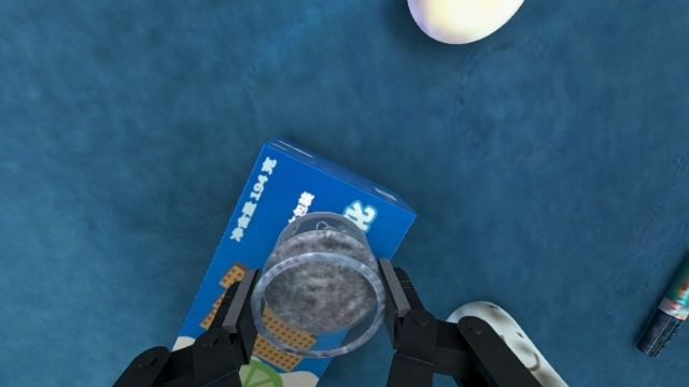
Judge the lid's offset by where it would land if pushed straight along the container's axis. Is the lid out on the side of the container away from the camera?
Yes
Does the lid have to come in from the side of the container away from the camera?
Yes
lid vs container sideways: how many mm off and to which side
0.8 mm, left
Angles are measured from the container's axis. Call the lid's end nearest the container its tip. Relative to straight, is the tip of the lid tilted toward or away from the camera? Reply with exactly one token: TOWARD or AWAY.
TOWARD
